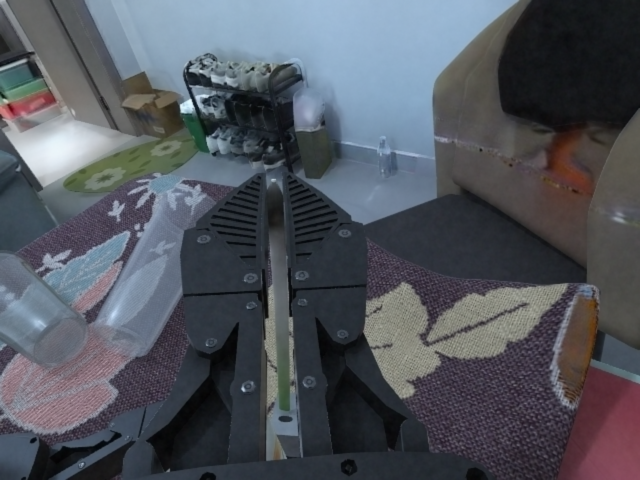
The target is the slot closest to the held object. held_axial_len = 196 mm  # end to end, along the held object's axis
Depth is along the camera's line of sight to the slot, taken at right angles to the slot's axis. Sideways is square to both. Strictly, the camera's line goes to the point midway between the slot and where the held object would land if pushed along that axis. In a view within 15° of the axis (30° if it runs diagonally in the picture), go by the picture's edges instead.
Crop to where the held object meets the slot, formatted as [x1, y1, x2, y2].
[240, 380, 340, 480]
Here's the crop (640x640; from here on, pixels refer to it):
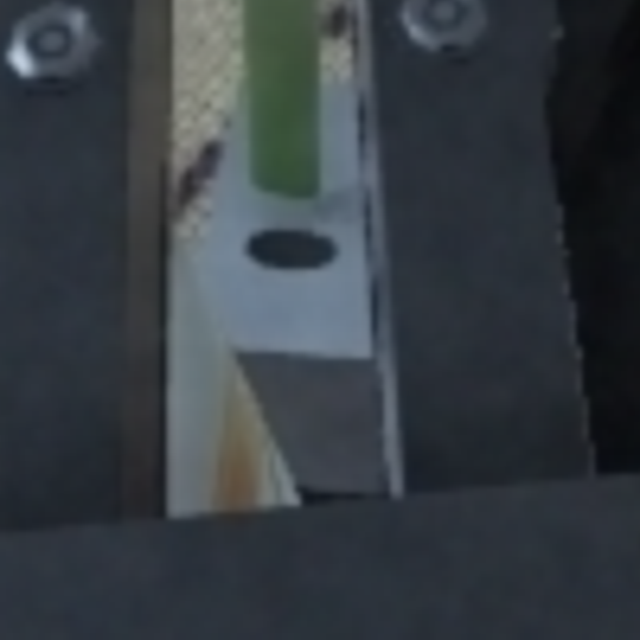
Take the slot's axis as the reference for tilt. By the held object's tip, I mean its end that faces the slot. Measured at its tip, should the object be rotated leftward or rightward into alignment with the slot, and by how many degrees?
Rightward, 11°
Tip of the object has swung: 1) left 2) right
1
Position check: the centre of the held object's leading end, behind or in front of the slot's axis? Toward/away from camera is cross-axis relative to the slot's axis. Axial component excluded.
behind
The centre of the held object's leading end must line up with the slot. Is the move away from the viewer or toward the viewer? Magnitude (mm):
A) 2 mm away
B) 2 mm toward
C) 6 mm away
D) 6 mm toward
D
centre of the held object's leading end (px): [284, 191]
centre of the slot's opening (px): [291, 250]
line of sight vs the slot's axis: 29°
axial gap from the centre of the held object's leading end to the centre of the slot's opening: 1 mm
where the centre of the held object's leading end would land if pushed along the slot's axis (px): [286, 195]
